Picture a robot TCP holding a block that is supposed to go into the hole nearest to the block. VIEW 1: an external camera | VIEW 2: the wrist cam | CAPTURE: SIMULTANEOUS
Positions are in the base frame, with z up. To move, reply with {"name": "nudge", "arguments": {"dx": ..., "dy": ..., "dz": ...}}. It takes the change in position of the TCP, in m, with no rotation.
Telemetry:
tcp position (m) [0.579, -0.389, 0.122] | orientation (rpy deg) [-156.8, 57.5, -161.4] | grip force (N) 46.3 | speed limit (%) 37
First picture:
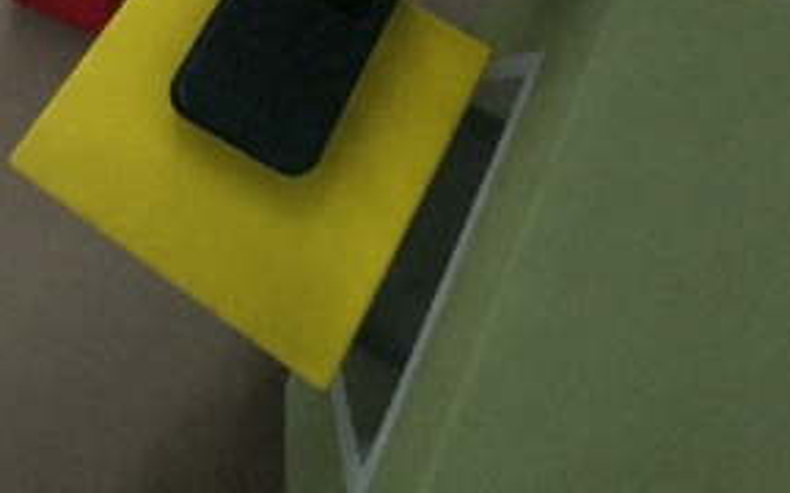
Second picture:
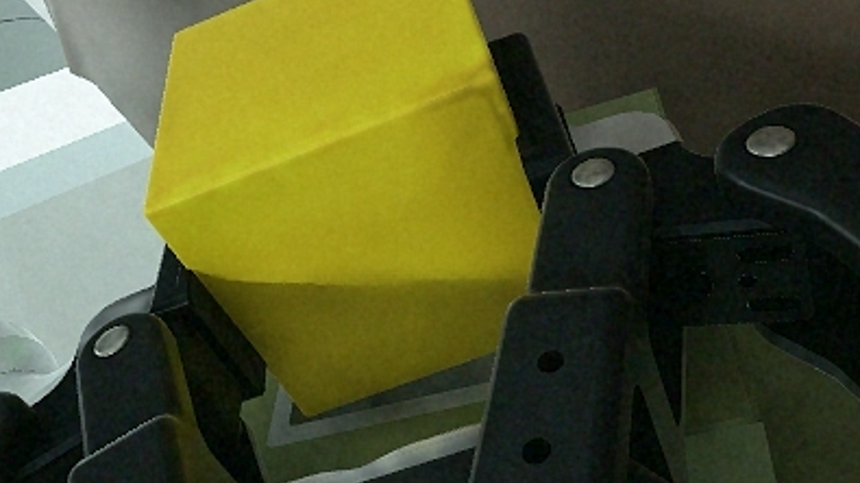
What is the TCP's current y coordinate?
-0.389 m
